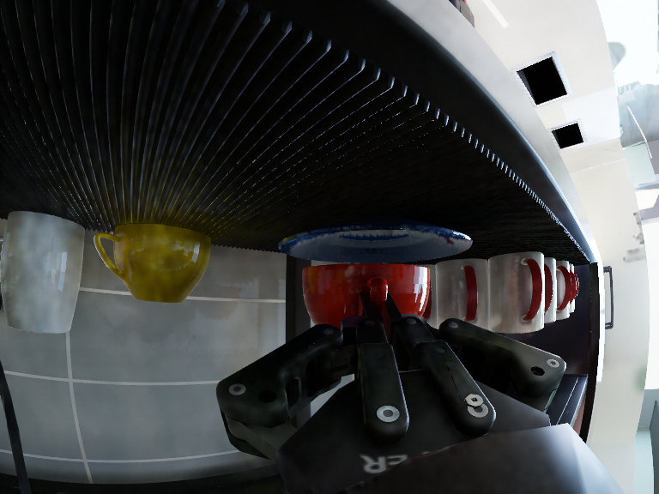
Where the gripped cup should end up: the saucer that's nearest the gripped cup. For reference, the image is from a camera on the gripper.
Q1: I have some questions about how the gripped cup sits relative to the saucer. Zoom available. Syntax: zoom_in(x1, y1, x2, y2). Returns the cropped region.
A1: zoom_in(180, 90, 520, 430)
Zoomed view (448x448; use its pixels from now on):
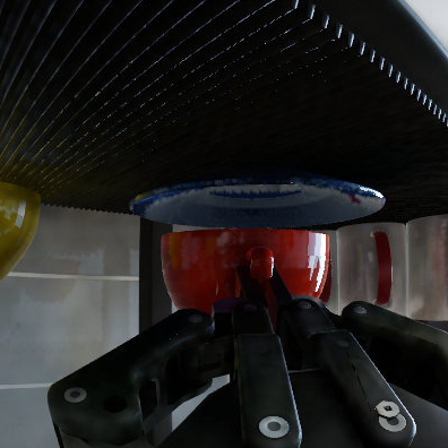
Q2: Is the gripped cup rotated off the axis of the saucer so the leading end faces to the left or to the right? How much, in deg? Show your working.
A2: Leading end at (245, 237)
10 mm back along its center line: (245, 254)
If it were straight, that would be at (245, 254)
The difference has a component of 0.3 px to the left
At about 1.77 px/mm, that's 0.3 / 1.77 = 0.2 mm
Its rear end leans asin(0.2 / 10) = 1° that way, so its leading end points to the right
Answer: 1° right
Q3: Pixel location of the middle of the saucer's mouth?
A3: (254, 211)
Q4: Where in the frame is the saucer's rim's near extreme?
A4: (255, 184)
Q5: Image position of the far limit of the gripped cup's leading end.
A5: (246, 243)
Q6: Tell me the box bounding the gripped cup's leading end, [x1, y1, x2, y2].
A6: [161, 227, 328, 243]
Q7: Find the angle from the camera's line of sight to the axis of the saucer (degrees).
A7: 81
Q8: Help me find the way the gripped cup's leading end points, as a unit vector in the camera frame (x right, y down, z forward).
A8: [0.01, -0.99, 0.17]
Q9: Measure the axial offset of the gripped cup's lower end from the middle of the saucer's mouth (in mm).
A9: 14.5
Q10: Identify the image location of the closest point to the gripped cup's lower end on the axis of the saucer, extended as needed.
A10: (255, 236)
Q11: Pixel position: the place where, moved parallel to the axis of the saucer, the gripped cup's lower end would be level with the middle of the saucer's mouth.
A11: (244, 211)
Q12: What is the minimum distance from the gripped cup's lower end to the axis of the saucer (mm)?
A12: 5.6
